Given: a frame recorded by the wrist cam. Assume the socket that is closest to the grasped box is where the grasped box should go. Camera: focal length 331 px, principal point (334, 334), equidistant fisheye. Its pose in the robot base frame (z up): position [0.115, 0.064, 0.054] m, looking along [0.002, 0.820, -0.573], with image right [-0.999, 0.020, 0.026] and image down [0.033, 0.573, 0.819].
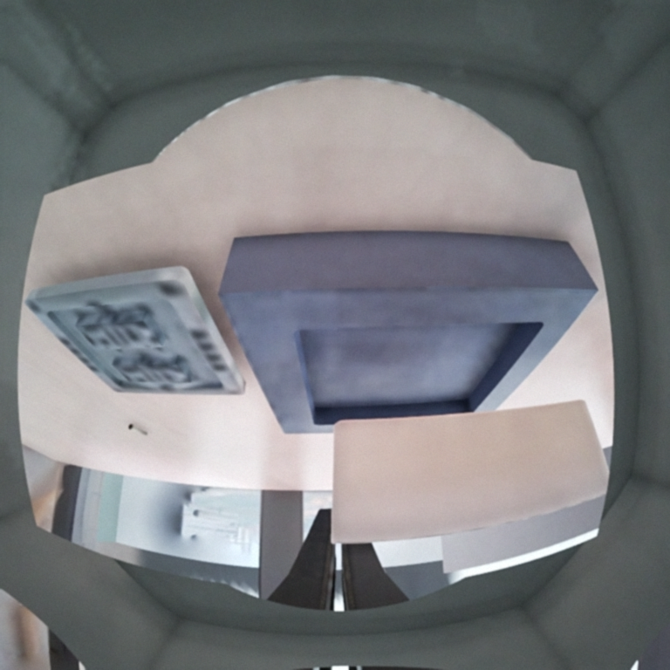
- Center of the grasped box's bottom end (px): (442, 451)
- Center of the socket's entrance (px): (410, 386)
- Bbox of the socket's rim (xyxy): [292, 321, 546, 425]
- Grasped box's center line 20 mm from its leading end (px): (448, 500)
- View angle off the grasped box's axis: 76°
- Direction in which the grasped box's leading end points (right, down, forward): [-0.01, -0.81, 0.58]
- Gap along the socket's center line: 29.1 mm
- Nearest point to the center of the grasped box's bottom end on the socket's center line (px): (419, 453)
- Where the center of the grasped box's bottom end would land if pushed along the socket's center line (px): (431, 386)
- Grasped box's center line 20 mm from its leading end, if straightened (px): (449, 500)
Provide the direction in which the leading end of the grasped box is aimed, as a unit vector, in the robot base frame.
[-0.01, 0.01, -1.00]
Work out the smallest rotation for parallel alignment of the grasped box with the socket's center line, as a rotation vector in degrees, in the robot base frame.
[-1, -1, 0]
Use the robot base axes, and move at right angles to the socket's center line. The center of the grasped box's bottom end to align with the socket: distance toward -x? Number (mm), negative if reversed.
-10.0
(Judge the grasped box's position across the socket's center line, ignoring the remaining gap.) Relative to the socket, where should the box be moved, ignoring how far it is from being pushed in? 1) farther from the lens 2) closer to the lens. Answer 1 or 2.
2
